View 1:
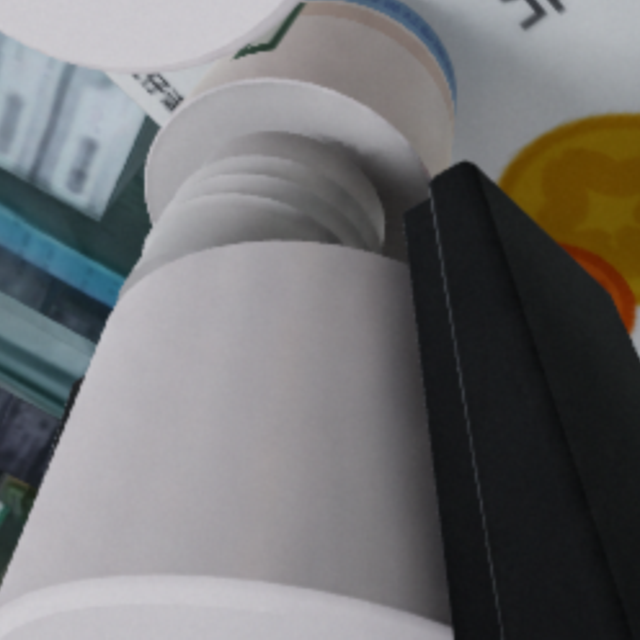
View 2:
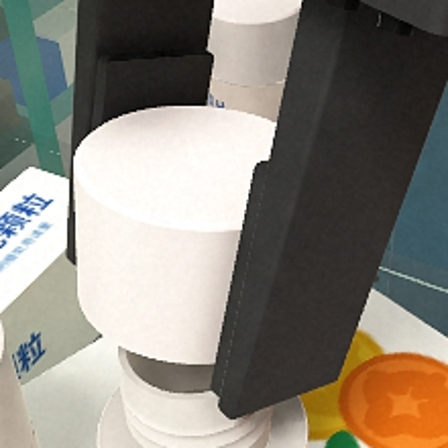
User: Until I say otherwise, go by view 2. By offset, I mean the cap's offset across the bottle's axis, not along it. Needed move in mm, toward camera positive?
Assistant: 9 mm

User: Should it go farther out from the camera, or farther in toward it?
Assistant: Farther in toward the camera, 9 mm.

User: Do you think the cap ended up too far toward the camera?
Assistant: No

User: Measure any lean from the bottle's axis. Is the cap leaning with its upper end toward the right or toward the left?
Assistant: Its upper end is leaning toward the right.

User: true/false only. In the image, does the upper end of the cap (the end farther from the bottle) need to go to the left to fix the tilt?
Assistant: true

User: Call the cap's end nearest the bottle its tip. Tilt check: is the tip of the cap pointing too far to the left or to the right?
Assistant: left

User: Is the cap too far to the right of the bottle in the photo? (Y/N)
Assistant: Y

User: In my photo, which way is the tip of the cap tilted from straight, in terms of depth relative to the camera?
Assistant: Toward the camera

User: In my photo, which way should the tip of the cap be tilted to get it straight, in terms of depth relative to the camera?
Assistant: Away from the camera

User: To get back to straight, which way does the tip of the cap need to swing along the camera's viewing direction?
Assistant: Away from the camera
